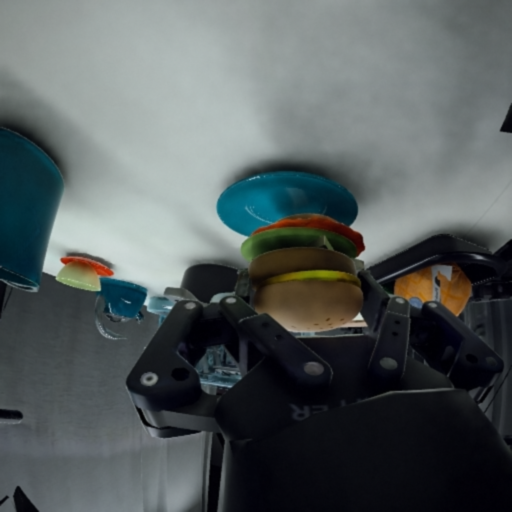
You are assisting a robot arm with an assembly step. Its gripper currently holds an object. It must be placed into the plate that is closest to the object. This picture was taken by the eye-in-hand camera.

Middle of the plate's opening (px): [286, 216]
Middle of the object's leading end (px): [305, 230]
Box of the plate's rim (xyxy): [219, 176, 353, 242]
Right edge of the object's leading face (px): [341, 230]
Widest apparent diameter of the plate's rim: 134 px
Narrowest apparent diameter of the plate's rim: 65 px
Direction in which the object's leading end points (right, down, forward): [0.04, -0.93, 0.37]
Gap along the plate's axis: 11.5 mm
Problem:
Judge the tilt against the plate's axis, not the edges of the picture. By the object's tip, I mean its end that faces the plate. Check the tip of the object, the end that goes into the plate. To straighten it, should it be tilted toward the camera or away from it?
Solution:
Toward the camera
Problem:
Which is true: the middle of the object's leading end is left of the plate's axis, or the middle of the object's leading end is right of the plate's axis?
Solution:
Right
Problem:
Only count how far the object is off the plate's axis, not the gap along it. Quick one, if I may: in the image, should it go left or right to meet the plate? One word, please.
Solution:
left
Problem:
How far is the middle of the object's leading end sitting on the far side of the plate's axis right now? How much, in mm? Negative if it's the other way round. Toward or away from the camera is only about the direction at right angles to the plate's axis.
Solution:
-1.4
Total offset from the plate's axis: 13.1 mm
